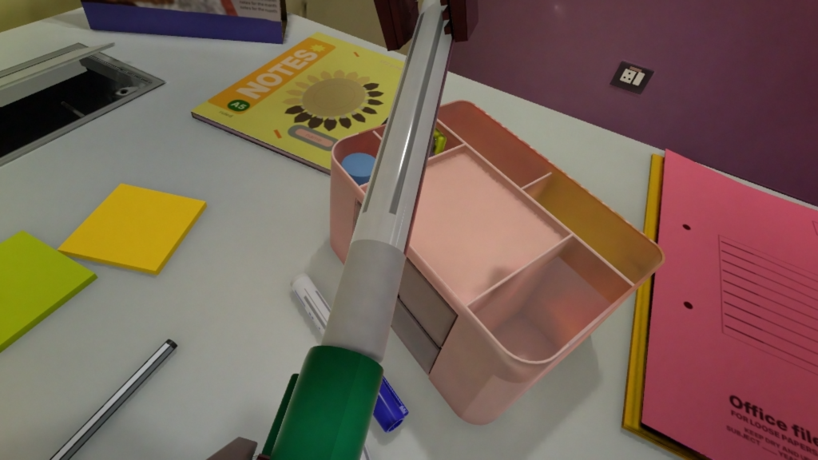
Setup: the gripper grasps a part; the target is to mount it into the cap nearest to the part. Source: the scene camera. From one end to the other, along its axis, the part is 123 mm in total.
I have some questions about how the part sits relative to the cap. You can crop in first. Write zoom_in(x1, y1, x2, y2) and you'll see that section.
zoom_in(220, 180, 480, 440)
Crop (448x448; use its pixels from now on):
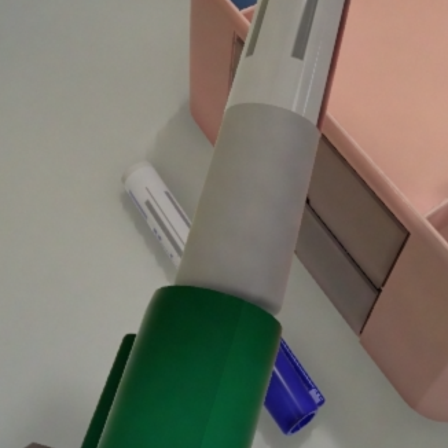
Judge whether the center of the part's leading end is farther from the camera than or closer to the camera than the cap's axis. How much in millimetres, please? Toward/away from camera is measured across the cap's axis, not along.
0.3 mm farther
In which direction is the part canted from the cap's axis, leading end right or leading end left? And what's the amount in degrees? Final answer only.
3° right
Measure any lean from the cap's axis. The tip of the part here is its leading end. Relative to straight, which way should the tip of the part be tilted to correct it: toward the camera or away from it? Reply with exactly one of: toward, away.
toward
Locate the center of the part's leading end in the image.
(226, 304)
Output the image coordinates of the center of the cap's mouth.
(217, 314)
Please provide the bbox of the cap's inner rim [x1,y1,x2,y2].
[158, 288, 275, 337]
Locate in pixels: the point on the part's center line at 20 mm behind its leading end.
(264, 154)
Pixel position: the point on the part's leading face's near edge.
(230, 293)
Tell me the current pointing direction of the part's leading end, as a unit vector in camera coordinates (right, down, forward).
[-0.19, 0.85, -0.48]
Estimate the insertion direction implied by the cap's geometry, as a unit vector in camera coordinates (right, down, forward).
[-0.21, 0.78, -0.59]
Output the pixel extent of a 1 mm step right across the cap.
8.5
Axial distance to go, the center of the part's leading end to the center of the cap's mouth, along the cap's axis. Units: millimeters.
1.5 mm
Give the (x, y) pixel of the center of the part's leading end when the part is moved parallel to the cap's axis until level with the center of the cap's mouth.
(222, 316)
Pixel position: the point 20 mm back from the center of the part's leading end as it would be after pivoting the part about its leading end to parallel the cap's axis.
(269, 163)
